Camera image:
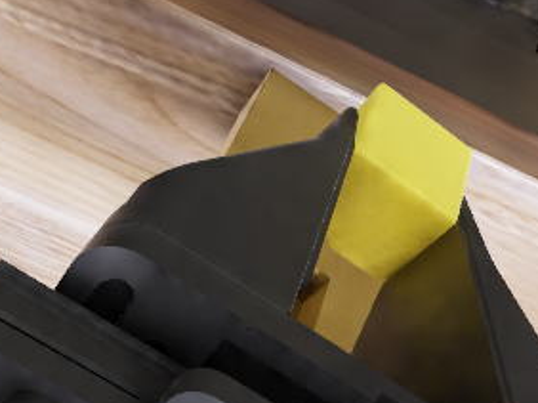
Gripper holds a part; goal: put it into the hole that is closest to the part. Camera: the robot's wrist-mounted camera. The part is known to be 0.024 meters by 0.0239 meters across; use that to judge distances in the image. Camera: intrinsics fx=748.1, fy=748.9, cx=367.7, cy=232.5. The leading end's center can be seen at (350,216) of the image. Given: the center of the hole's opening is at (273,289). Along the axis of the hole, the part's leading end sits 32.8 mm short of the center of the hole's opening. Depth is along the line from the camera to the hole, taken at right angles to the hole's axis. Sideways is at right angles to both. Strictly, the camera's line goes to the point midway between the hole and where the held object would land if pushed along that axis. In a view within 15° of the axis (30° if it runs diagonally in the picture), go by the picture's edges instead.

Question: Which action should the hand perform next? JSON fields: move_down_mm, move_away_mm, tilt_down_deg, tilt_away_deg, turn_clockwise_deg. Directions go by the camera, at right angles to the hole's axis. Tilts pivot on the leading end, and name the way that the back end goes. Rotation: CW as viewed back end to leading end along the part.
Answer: {"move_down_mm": -0.6, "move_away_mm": -0.5, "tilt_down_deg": 0, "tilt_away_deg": -1, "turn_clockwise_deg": -3}

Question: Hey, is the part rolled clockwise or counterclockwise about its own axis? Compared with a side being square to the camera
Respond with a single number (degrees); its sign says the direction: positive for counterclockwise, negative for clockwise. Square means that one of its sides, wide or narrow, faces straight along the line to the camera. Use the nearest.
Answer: 16

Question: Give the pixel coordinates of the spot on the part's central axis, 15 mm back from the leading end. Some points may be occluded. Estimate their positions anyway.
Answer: (391,175)

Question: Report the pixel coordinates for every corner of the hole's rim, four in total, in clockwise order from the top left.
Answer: (244,224), (330,277), (305,358), (207,302)

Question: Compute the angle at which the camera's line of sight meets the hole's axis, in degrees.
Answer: 41

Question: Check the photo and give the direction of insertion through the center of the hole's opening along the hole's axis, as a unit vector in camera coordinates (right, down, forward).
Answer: [-0.56, 0.52, 0.65]

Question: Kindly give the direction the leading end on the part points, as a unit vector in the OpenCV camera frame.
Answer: [-0.56, 0.53, 0.64]

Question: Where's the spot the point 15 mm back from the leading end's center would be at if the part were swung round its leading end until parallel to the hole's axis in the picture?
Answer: (391,176)

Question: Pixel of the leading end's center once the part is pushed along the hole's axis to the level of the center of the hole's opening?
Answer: (276,289)
